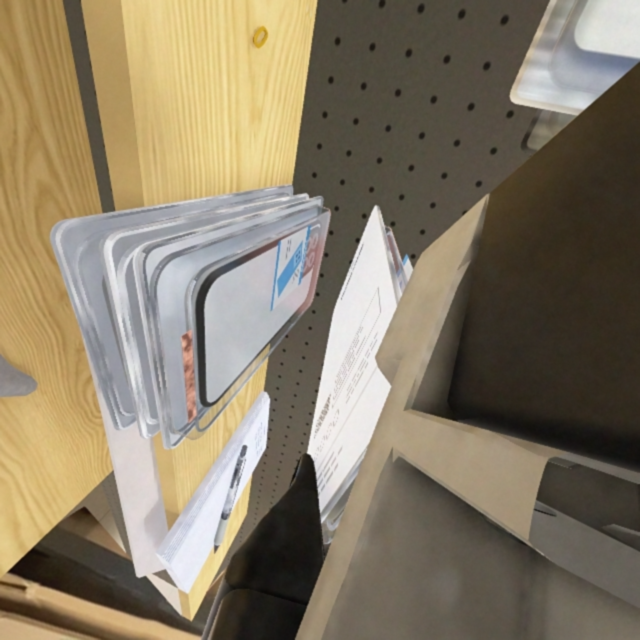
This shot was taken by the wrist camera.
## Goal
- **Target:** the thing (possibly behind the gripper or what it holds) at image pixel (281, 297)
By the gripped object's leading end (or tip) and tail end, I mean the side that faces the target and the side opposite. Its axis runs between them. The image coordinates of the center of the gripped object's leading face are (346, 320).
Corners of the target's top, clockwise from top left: (176, 278), (333, 208), (313, 303), (191, 453)
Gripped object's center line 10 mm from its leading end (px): (362, 325)
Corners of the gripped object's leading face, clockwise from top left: (375, 201), (413, 380), (286, 562), (333, 309)
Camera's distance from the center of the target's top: 18.7 cm
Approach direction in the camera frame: [-0.93, -0.32, 0.17]
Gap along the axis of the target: 0.0463 m
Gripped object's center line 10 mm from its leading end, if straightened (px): (362, 325)
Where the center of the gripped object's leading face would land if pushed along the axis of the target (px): (276, 296)
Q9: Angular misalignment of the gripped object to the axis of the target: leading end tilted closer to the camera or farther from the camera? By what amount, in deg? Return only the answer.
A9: 12.3° closer
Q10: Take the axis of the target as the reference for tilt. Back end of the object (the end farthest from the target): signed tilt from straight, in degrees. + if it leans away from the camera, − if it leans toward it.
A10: 12.3°
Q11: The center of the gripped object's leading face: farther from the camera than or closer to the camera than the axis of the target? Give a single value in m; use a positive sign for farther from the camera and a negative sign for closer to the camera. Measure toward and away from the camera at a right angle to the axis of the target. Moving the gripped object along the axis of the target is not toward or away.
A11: -0.0097
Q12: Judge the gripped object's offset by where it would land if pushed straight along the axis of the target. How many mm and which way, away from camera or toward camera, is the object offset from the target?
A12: 9.7 mm toward the camera.
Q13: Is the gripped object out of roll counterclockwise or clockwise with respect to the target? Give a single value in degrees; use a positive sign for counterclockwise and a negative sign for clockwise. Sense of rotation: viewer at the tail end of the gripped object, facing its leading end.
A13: 0.5
